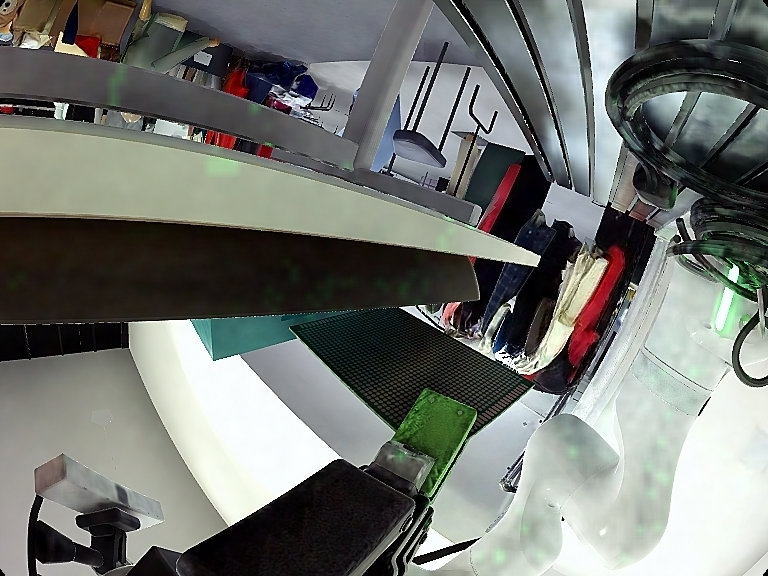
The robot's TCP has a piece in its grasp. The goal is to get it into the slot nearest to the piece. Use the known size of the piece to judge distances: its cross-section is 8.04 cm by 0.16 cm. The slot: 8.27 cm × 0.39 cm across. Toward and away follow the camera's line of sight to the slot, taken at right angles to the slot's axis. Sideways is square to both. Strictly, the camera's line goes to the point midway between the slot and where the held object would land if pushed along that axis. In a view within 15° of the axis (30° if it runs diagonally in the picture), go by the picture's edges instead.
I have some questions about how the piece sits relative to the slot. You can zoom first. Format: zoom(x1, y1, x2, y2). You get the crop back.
zoom(130, 150, 520, 540)
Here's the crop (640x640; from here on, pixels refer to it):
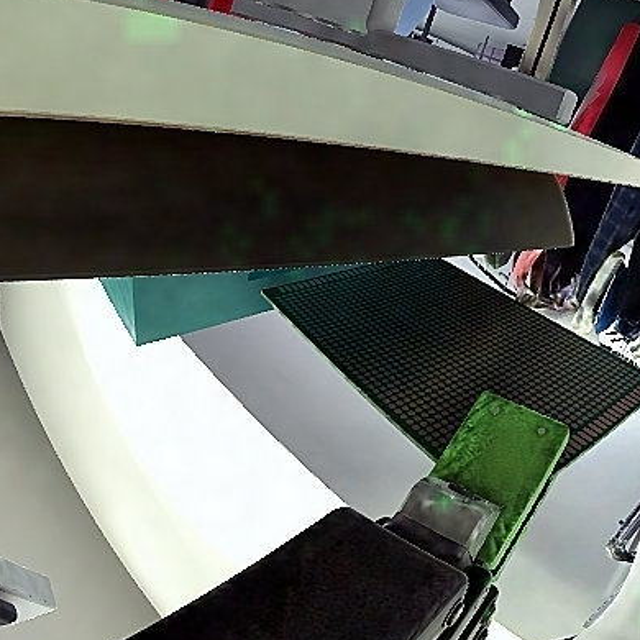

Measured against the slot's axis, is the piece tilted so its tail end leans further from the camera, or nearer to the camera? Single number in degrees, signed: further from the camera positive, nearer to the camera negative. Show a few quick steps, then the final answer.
Leading end at (351, 270)
50 mm back along its center line: (431, 327)
If it were straight, that would be at (441, 336)
The difference has a component of 11.3 px nearer to the camera
At about 1.31 px/mm, that's 11.3 / 1.31 = 8.6 mm
Its tail end leans asin(8.6 / 50) = 10° that way, so its leading end points further from the camera
So: -10

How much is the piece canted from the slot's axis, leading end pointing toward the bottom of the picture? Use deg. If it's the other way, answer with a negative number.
1

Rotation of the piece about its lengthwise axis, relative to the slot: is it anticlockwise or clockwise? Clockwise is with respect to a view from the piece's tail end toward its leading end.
Anticlockwise

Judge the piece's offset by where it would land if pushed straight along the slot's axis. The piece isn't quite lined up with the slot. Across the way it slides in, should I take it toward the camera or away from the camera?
toward

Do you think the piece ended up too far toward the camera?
No
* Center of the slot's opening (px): (335, 256)
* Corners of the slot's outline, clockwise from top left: (248, 272), (406, 236), (404, 244), (247, 281)
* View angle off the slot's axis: 50 deg
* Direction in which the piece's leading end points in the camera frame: [-0.63, -0.33, 0.70]
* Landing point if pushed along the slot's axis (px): (337, 259)
